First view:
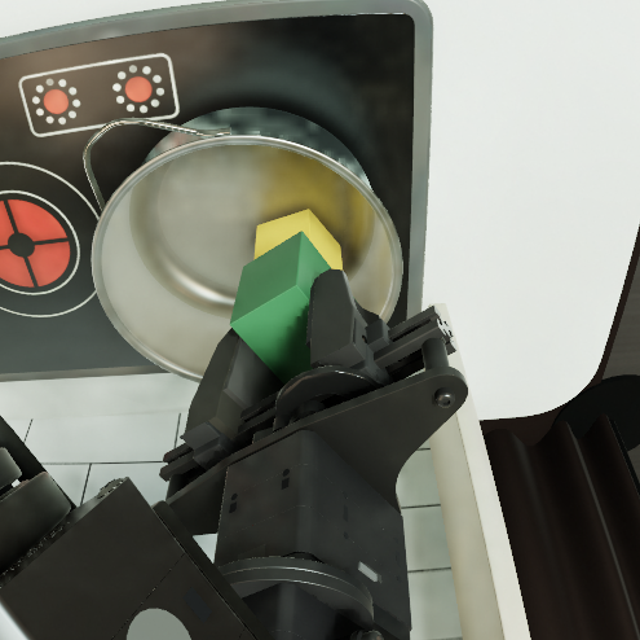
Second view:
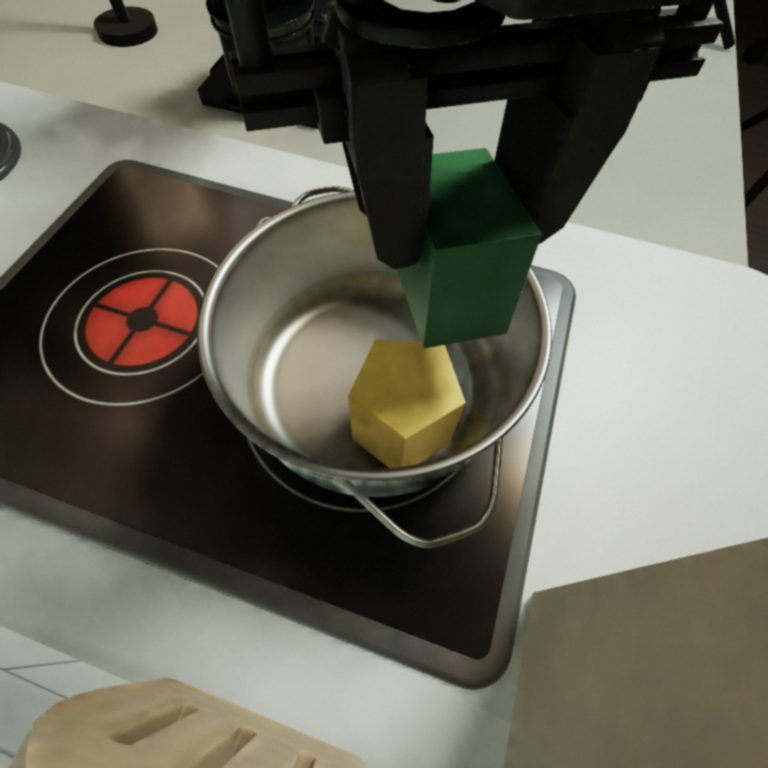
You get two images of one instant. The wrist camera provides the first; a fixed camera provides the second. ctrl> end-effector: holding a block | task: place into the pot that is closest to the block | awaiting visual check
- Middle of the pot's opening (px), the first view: (245, 281)
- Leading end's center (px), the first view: (303, 287)
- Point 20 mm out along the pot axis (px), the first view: (242, 314)
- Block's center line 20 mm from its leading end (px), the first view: (301, 318)
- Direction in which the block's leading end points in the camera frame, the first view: [0.03, -0.61, 0.79]
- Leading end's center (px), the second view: (446, 295)
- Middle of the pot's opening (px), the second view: (375, 309)
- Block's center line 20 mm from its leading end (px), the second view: (455, 244)
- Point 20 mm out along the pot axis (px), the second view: (376, 269)
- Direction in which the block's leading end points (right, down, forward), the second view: [-0.01, 0.56, 0.83]
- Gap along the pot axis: 12 mm
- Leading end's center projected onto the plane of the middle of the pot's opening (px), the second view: (441, 317)
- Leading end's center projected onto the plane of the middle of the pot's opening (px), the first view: (303, 268)

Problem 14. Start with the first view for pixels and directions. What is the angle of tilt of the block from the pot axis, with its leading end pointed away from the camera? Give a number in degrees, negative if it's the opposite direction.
5

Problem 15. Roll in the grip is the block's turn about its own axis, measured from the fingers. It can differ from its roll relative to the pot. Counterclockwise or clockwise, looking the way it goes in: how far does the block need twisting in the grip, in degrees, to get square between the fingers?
counterclockwise, 2 degrees

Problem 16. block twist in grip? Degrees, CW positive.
+2°

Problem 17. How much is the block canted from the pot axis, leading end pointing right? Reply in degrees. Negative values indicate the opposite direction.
3

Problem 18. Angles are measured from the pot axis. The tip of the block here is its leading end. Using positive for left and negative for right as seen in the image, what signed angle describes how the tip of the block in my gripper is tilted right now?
-3°

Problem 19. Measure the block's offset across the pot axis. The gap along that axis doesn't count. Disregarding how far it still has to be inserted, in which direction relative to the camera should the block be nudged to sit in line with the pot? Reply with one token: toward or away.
away
